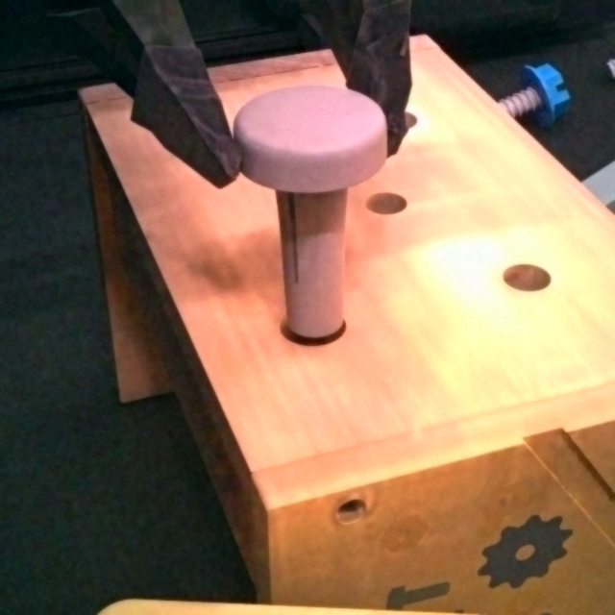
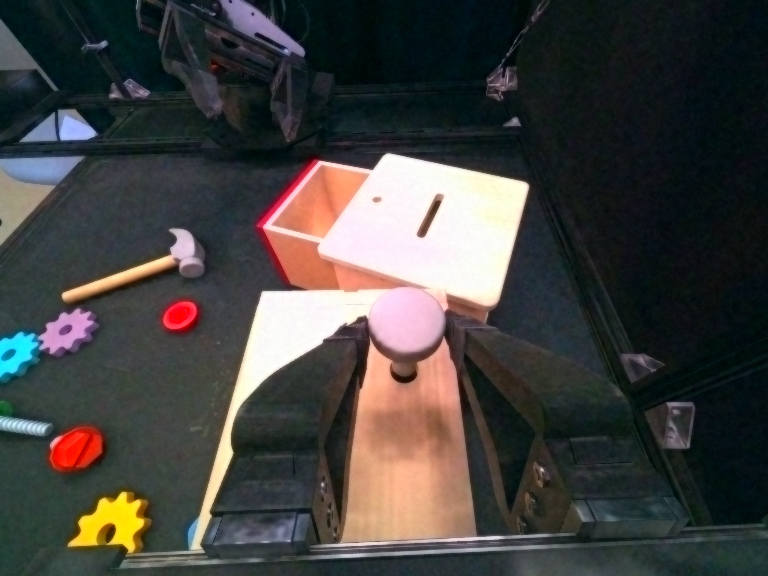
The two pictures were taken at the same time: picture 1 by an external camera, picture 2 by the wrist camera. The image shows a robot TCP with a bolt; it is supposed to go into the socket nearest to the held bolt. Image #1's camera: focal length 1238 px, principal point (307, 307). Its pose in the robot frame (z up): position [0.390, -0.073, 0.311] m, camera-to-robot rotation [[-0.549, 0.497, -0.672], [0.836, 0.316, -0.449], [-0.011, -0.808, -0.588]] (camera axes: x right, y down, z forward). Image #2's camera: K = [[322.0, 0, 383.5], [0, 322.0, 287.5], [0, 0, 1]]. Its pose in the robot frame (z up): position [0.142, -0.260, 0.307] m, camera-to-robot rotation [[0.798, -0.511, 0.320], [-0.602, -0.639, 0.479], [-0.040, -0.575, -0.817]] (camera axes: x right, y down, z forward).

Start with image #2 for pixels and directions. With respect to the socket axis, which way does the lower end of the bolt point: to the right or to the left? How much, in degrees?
1° left
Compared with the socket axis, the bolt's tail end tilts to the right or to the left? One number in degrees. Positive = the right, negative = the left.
1
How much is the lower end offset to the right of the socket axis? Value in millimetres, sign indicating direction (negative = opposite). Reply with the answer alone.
-0.2
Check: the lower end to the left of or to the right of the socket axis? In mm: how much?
0.2 mm left
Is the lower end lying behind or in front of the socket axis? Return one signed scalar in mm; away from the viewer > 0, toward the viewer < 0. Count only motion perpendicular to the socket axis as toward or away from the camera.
1.7
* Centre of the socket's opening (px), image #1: (312, 325)
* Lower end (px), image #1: (315, 321)
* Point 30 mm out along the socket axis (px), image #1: (311, 222)
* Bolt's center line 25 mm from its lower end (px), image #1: (312, 235)
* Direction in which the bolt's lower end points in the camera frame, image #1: [0.03, 0.81, 0.58]
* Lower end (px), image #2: (404, 364)
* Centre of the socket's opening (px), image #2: (404, 369)
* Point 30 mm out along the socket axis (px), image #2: (404, 347)
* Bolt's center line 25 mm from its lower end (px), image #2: (405, 346)
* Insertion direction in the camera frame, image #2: [0.04, 0.57, 0.82]
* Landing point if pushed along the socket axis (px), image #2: (404, 366)
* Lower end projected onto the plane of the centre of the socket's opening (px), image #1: (315, 329)
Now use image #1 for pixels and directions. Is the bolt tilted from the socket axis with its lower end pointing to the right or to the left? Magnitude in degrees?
1° right
